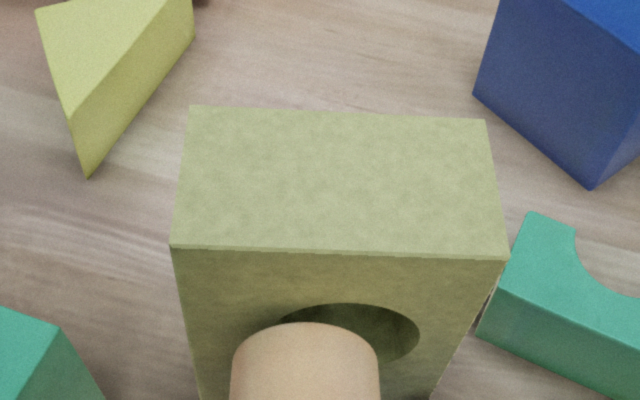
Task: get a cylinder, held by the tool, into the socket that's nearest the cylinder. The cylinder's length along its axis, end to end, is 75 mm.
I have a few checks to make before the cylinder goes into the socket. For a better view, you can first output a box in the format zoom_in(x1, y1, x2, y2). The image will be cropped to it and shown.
zoom_in(80, 40, 440, 400)
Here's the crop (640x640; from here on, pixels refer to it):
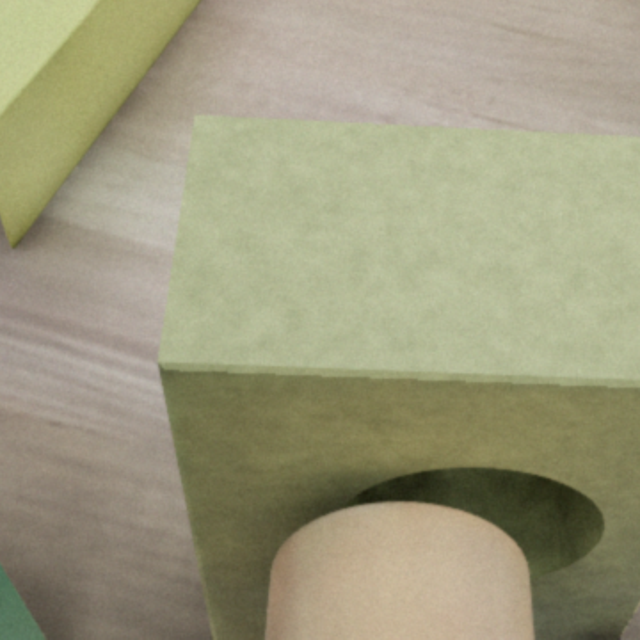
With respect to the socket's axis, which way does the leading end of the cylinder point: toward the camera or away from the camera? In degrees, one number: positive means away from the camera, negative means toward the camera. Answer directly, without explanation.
9
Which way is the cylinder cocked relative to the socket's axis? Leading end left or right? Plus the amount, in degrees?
0°
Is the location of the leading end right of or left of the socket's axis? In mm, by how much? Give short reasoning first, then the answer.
Leading end at (399, 575), socket at (467, 532)
Gap along the axis ≈ 7.0 mm
Pushed straight in, it lands at (399, 531)
Its miss has a component of 67.6 px left
Scale that way ≈ 6.55 px/mm
Offset = 67.6 / 6.55 = 10.3 mm
=> Left, 10.3 mm
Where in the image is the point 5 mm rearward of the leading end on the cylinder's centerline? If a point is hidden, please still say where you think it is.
(398, 605)
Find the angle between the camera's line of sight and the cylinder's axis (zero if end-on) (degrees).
59°
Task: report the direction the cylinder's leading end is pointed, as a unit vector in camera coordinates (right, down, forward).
[0.00, -0.71, 0.70]
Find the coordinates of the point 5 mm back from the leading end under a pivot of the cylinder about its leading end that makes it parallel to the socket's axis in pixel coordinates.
(398, 607)
